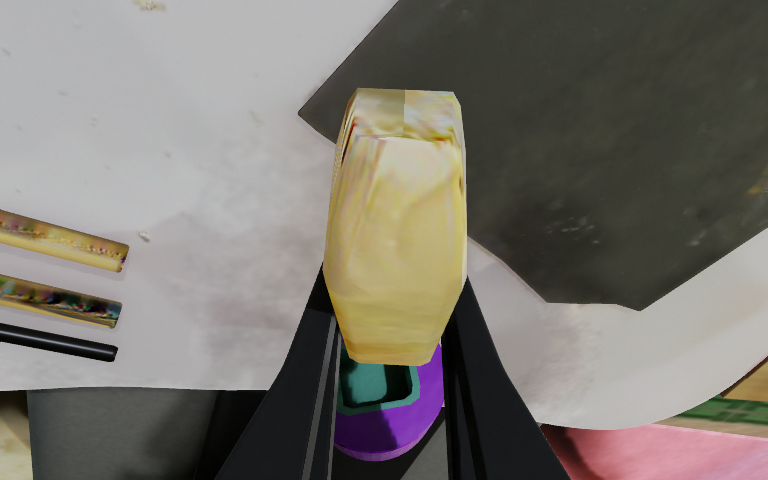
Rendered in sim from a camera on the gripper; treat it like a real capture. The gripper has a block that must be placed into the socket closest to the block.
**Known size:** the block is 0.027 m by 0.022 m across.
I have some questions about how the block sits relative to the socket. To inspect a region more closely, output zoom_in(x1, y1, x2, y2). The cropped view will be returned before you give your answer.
zoom_in(260, 140, 570, 450)
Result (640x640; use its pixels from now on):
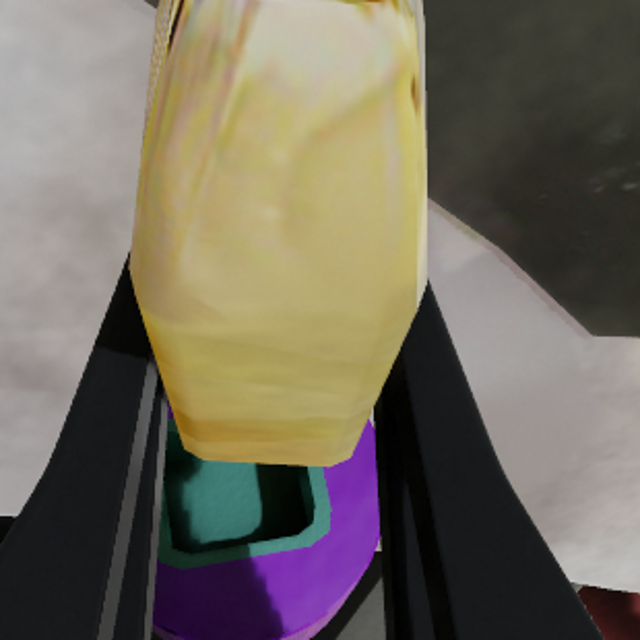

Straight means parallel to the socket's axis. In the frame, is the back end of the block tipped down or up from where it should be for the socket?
down

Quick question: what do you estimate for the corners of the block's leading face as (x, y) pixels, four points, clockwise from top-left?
(188, 320), (358, 329), (356, 469), (177, 460)

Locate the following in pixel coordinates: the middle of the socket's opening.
(234, 481)

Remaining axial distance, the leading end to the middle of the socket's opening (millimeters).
Unclear from nearly end-on: about 32 to 53 mm. A side view would settle it.

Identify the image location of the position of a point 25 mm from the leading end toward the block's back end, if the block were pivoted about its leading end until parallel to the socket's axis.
(273, 339)

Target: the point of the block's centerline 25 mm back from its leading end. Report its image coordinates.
(272, 348)

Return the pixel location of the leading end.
(270, 392)

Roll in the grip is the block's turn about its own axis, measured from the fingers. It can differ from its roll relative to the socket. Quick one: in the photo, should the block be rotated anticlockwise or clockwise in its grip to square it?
It should be rotated anticlockwise in its grip.

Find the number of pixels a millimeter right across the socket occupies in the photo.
5.4

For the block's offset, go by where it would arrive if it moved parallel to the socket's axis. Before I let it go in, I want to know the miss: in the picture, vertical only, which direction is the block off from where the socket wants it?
Up

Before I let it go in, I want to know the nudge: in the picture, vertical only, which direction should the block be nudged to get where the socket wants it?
Down

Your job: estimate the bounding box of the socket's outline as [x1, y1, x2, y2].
[151, 409, 320, 558]

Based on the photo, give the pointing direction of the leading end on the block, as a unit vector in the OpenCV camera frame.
[0.00, 0.40, 0.92]

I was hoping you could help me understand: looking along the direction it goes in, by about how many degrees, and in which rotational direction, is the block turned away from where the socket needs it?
13° clockwise

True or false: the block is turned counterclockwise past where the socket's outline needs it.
False

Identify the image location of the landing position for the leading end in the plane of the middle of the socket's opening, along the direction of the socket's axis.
(266, 454)

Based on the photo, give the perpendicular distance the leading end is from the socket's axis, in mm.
7.9
